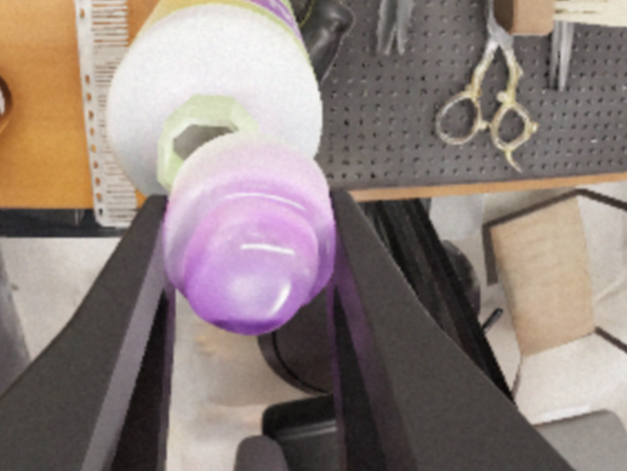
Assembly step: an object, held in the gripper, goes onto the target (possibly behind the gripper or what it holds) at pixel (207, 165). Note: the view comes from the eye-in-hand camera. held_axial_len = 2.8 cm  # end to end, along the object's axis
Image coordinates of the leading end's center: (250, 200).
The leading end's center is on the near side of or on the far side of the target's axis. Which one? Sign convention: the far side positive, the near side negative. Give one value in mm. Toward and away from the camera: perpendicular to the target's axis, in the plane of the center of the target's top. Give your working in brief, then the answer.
Leading end at (250, 200), target at (207, 165)
Gap along the axis ≈ 20.3 mm
Pushed straight on, it lands at (249, 152)
Its miss has a component of 15.9 px to the near side
Scale that way ≈ 4.37 px/mm
Offset = 15.9 / 4.37 = 3.6 mm
Answer: -3.6

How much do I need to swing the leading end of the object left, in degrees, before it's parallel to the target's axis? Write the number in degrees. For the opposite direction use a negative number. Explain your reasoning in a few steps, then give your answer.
Leading end at (250, 200)
20 mm back along its center line: (248, 265)
If it were straight, that would be at (250, 266)
The difference has a component of 2.4 px left
At about 6.77 px/mm, that's 2.4 / 6.77 = 0.4 mm
Its tail end leans asin(0.4 / 20) = 1° that way, so its leading end points right
Answer: 1

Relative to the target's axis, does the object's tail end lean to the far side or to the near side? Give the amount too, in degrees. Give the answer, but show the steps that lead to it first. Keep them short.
If it were straight, the object would be seen about 29° from end-on
It's seen about 29° from end-on
Its tail end leans 29 - 29 = 0°
Answer: 0 degrees

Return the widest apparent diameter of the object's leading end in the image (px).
156 px

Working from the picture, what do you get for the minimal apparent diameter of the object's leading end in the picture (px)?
136 px

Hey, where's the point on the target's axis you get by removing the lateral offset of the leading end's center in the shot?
(201, 215)
